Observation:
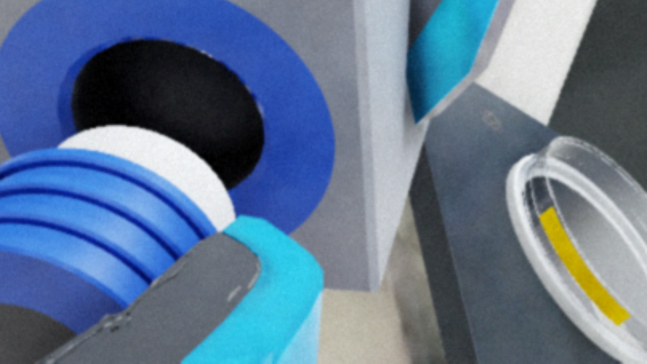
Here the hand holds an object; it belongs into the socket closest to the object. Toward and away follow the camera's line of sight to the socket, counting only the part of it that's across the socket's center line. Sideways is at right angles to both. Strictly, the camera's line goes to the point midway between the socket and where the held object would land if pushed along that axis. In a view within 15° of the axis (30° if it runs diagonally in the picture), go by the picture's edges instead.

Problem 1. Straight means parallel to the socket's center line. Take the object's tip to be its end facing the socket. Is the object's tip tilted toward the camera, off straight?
No.
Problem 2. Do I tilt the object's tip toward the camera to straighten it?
Yes.
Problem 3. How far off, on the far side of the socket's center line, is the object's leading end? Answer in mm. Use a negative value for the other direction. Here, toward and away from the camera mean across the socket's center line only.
4
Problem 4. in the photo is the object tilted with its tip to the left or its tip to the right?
right
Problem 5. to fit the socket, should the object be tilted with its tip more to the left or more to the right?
left
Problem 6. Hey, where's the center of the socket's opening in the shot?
(164, 127)
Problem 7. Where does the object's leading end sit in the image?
(140, 208)
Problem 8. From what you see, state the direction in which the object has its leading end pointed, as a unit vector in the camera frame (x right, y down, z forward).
[0.08, -0.44, 0.90]
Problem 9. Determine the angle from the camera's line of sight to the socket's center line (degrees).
40.3
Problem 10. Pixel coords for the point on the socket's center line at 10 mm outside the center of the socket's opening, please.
(142, 162)
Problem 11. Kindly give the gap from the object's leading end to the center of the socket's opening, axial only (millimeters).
15
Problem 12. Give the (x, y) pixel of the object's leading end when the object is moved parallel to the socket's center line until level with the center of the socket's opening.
(172, 152)
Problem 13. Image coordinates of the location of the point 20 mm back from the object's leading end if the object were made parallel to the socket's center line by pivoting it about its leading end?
(90, 293)
